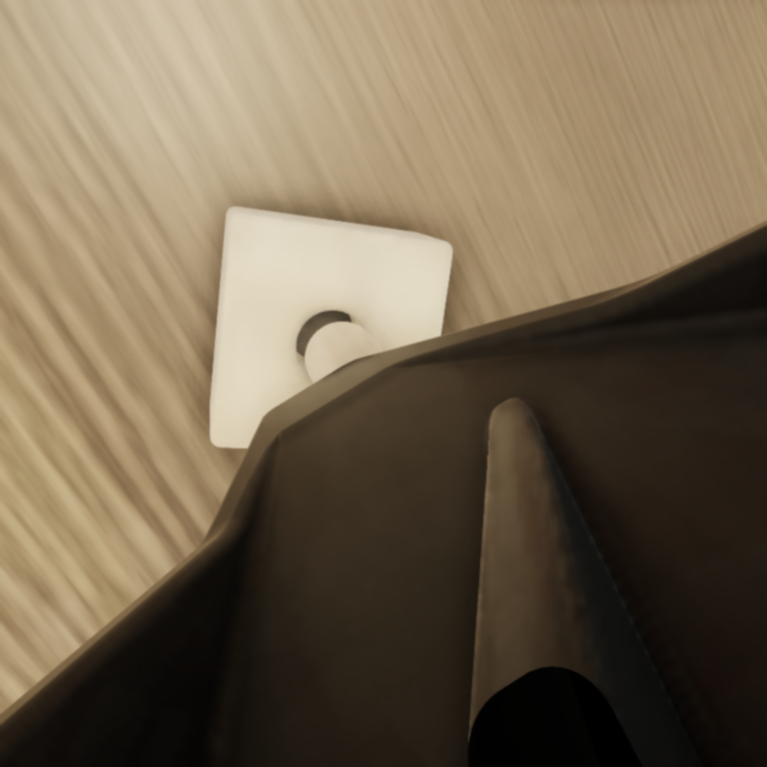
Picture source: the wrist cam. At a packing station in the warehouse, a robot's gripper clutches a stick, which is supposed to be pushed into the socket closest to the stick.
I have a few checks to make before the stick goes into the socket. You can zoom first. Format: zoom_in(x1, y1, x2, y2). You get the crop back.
zoom_in(260, 270, 410, 420)
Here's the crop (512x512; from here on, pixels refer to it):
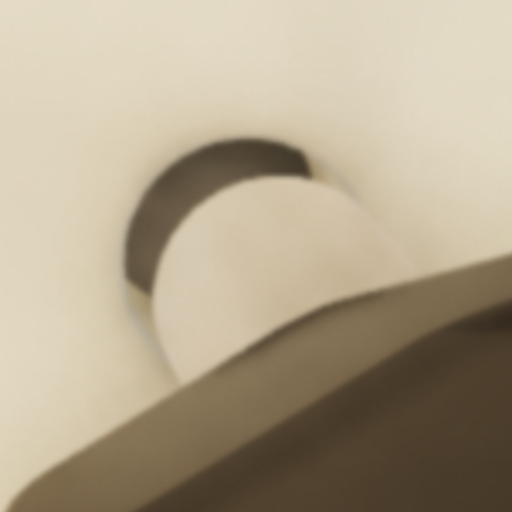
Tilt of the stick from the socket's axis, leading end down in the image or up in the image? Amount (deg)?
4.6° up
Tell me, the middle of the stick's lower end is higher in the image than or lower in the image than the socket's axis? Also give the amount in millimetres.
0.1 mm lower
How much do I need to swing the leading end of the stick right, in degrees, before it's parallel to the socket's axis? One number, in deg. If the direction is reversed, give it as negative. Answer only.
2.8
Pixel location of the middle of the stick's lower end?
[273, 292]
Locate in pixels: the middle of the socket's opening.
[249, 264]
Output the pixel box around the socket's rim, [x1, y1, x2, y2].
[123, 140, 372, 385]
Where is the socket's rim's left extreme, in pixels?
[123, 269]
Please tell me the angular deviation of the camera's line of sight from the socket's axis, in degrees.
14.3
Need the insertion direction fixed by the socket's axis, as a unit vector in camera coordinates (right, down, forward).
[-0.20, -0.24, 0.95]
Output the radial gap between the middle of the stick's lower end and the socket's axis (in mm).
0.3
